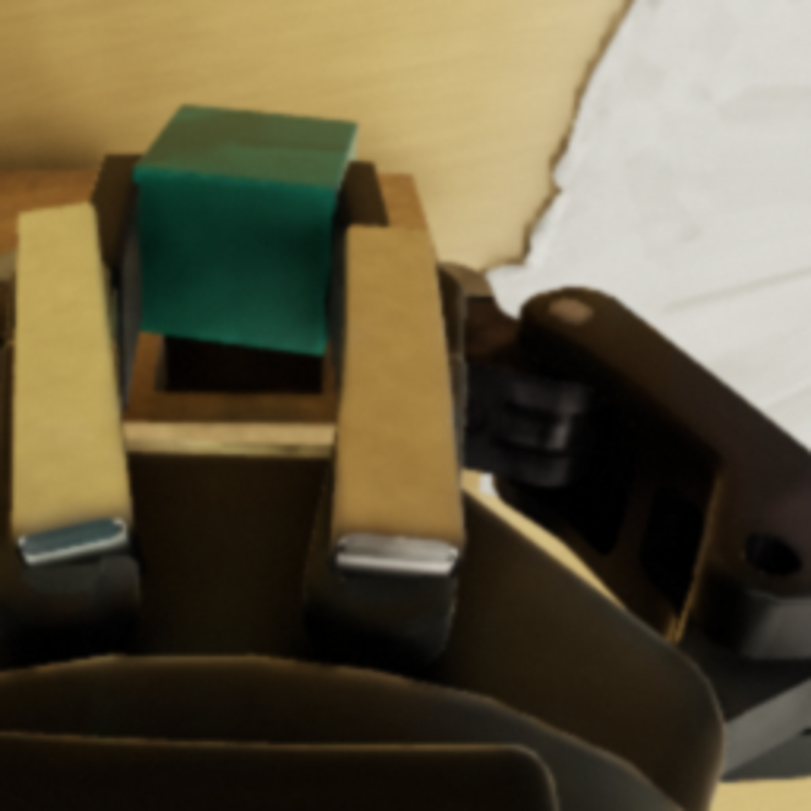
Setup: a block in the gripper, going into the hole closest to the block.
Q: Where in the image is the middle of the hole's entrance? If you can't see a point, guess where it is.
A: (244, 349)

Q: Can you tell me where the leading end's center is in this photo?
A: (246, 301)

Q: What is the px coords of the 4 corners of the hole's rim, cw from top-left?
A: (163, 310), (325, 312), (334, 394), (152, 392)

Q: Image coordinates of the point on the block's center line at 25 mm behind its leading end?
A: (250, 157)

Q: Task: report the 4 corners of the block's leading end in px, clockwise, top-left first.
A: (179, 252), (348, 273), (323, 357), (134, 332)

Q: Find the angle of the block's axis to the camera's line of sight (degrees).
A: 60 deg

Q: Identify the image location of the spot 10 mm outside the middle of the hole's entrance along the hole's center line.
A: (244, 299)

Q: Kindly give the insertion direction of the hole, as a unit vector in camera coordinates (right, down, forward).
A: [-0.01, 0.86, 0.52]

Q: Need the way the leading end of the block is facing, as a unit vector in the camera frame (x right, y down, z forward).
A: [-0.02, 0.84, 0.53]

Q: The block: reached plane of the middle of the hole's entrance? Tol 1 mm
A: No

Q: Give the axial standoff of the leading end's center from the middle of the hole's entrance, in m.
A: 0.016 m

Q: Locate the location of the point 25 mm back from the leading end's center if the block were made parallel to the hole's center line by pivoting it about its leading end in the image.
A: (248, 155)

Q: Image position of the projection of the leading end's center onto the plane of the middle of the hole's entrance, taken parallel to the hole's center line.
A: (245, 388)

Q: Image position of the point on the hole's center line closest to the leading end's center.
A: (245, 266)

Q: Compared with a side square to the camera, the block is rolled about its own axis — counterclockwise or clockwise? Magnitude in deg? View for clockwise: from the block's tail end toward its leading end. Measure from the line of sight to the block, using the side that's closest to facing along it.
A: Clockwise, 11 deg

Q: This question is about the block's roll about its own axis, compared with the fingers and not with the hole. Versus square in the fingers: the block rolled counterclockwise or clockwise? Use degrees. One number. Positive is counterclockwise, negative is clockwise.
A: -11

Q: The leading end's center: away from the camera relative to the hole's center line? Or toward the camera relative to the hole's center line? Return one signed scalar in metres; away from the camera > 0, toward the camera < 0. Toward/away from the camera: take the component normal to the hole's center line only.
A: -0.013

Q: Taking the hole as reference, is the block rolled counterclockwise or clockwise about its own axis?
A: Clockwise

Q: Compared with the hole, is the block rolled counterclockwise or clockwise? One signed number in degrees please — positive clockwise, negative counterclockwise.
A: +12

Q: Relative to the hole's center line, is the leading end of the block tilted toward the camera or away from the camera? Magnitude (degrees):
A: Away, 1 deg
